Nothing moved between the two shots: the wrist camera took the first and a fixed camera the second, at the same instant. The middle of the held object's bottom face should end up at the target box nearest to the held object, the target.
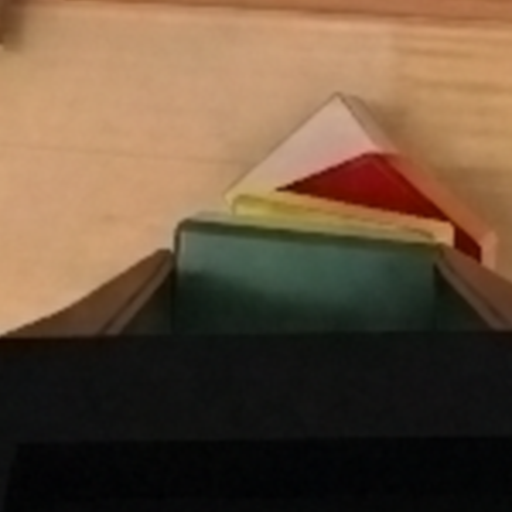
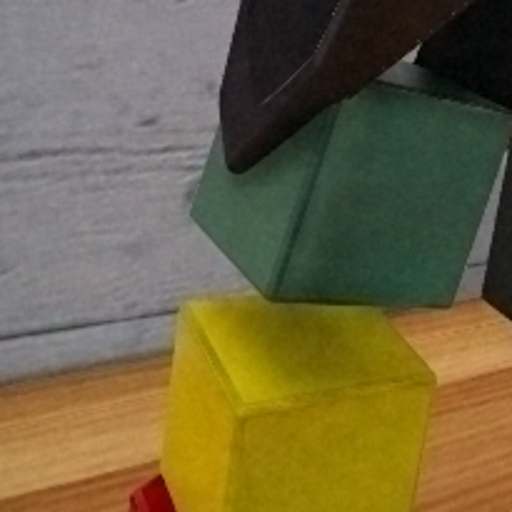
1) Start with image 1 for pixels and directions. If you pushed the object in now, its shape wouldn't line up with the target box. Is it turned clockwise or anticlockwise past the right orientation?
It's turned anticlockwise past it.
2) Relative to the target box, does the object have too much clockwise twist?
No.
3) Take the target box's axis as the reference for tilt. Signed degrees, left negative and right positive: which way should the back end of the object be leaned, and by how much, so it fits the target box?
-12°
